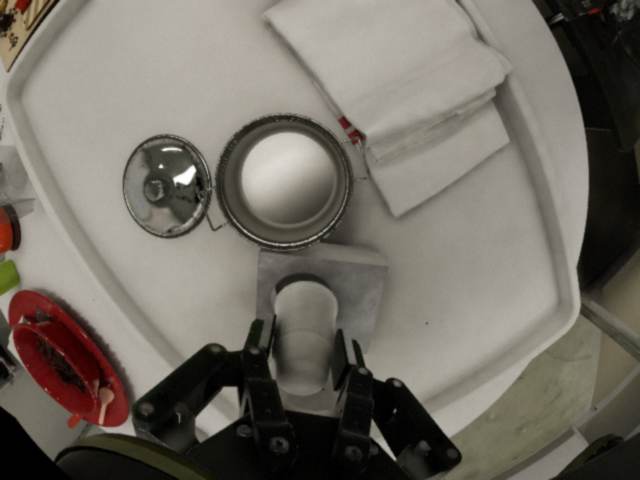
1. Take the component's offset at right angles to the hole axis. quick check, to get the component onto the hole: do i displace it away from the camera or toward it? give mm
away from the camera, 4.6 mm
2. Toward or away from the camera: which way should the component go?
Away from the camera
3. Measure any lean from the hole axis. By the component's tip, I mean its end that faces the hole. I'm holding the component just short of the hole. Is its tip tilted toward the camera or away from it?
Toward the camera.
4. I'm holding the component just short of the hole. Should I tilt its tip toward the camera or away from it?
Away from the camera.
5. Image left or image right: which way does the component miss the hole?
Image right
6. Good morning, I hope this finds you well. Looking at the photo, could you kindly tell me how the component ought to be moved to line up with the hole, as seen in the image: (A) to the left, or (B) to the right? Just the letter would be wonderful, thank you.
A
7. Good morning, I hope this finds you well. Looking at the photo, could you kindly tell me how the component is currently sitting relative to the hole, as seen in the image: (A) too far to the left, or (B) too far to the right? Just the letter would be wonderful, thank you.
B
